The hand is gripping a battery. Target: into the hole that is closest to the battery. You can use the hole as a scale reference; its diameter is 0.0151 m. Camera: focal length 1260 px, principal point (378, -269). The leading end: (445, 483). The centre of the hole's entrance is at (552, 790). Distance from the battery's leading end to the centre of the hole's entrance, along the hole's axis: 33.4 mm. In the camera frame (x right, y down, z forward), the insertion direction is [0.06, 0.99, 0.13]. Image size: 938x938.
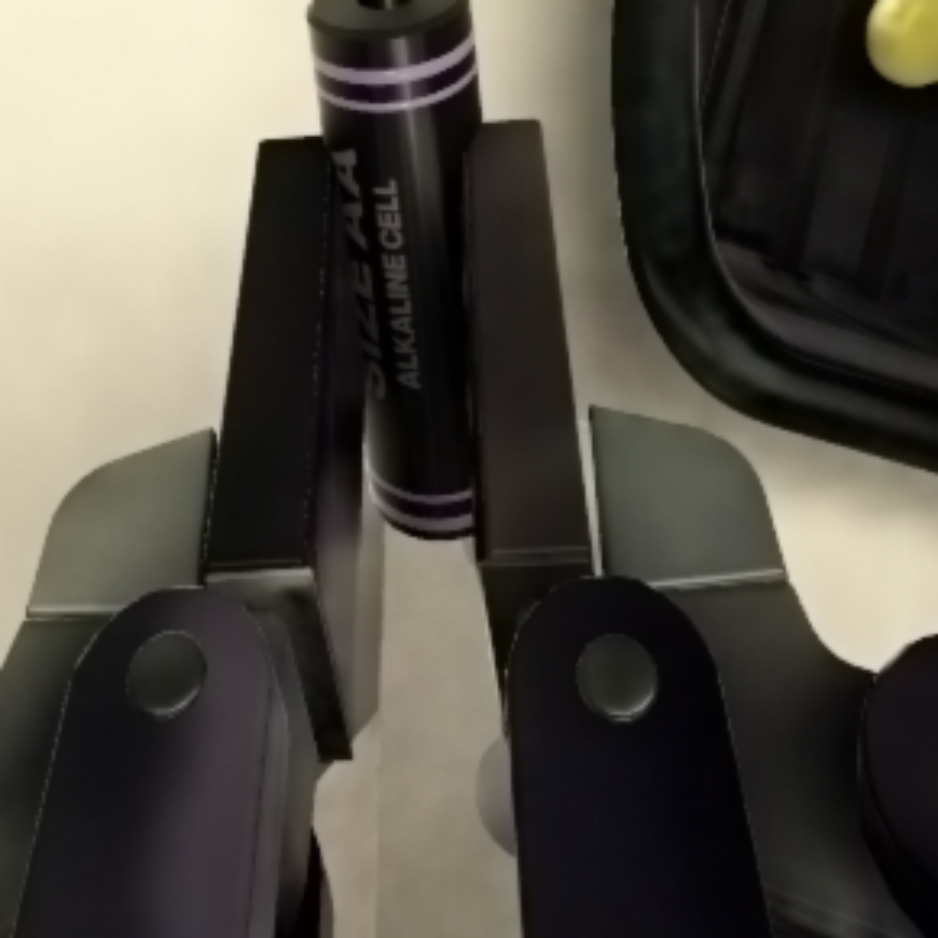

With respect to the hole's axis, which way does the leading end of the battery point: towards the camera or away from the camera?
Away

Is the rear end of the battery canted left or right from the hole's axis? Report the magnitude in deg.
Left, 3°

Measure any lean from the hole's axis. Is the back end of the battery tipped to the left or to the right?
left

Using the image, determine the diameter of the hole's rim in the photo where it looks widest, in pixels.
160 px

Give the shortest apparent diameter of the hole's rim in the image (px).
146 px

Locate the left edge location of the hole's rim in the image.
(474, 791)

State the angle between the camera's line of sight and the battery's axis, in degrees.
47°

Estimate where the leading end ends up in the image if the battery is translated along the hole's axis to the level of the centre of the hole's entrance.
(465, 796)

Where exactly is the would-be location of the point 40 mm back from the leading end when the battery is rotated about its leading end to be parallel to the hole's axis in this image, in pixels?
(420, 76)
